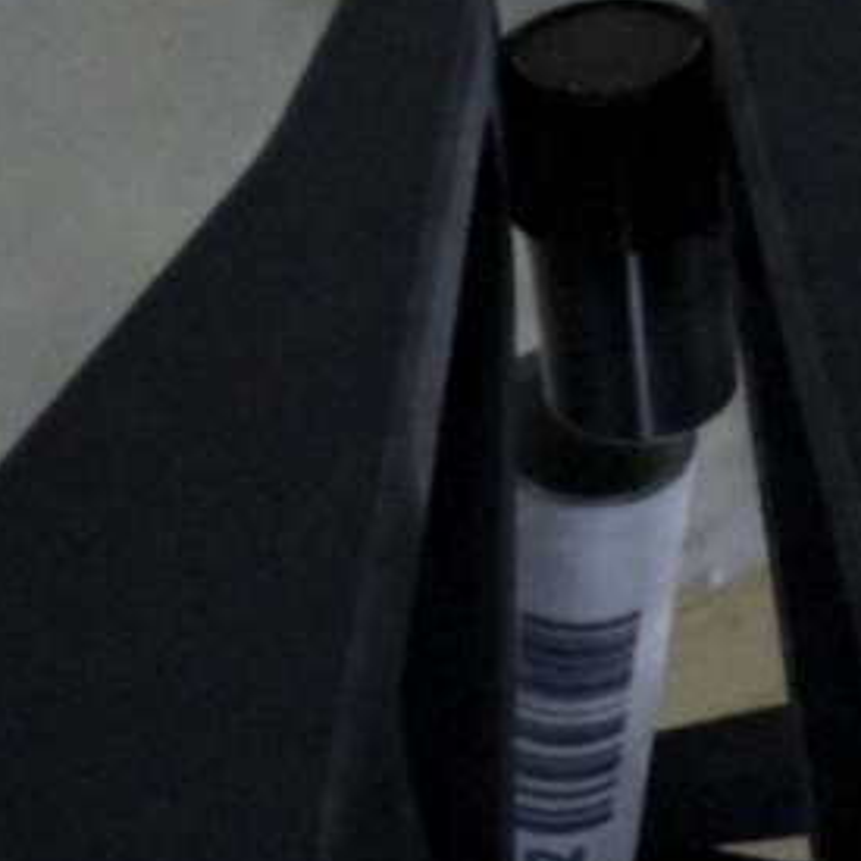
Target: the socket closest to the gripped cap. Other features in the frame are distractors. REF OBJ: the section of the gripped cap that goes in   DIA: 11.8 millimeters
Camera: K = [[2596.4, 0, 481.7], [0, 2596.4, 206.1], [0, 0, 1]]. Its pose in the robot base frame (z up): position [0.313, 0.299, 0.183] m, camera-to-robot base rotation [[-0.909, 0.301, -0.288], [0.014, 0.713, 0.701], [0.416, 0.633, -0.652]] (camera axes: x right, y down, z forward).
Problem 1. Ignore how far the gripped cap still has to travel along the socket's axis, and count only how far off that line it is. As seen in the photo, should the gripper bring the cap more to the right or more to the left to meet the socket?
It should bring it more to the left.
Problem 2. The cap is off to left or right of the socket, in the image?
Right
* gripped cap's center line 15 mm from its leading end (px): x=620, y=178
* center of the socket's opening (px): x=586, y=422
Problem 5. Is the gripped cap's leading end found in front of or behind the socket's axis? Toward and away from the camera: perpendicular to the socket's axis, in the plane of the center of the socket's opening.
in front
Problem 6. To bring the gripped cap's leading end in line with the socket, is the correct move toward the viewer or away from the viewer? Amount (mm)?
1 mm away
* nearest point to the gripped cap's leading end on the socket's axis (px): x=592, y=366
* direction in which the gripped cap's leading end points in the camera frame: [0.12, 0.85, 0.52]
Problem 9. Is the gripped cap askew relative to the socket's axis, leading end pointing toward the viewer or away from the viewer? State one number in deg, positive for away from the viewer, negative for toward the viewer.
-11
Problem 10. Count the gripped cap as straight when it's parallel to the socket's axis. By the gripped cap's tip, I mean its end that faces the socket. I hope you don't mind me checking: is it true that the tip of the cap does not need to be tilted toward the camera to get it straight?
Yes
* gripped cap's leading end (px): x=642, y=389
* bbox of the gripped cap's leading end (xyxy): [546, 334, 740, 448]
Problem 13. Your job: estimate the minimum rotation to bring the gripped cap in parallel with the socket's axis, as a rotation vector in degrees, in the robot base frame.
[-15, 1, -4]
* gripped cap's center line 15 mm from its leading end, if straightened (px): x=665, y=209
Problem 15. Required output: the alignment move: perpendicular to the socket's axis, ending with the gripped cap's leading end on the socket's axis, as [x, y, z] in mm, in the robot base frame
[2.0, -0.1, -2.9]
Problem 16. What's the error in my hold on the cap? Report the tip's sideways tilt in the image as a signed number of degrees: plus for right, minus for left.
11°
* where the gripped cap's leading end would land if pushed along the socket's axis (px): x=635, y=444
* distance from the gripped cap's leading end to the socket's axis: 4 mm
